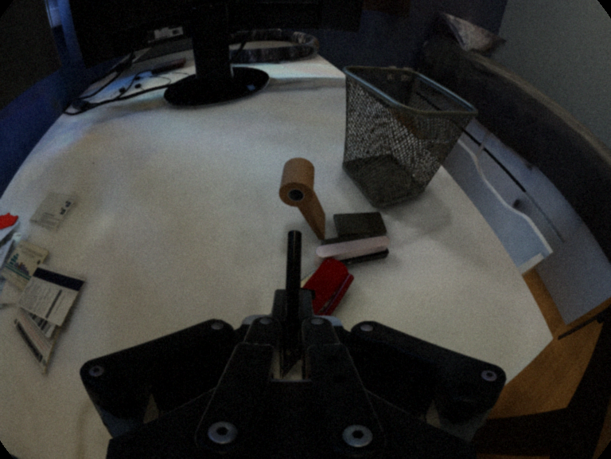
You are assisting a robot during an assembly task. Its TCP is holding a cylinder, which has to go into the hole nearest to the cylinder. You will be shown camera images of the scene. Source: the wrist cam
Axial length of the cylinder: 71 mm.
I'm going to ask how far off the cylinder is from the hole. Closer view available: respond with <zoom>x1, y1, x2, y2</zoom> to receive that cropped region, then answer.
<zoom>210, 180, 360, 330</zoom>
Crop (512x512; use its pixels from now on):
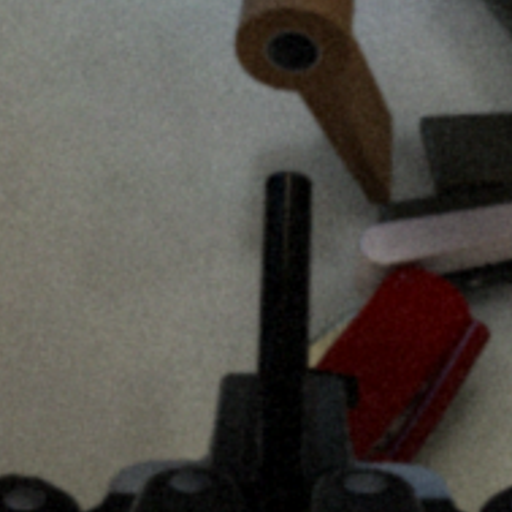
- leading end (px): x=288, y=180
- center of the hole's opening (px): x=292, y=51
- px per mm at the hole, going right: 5.0
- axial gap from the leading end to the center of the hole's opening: 27.4 mm
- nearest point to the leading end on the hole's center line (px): x=280, y=159
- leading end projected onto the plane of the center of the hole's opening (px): x=299, y=74
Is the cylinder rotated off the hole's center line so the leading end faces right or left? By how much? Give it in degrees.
4° left
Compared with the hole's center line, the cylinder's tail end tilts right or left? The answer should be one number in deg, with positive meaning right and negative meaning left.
4
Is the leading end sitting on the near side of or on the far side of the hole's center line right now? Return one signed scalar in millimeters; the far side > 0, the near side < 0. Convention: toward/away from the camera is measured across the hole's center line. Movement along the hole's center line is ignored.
6.2
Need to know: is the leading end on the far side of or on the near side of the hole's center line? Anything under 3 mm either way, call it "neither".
far side
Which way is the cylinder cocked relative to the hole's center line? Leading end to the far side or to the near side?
near side
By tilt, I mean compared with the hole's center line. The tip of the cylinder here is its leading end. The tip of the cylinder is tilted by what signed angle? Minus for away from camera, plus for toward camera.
+11°
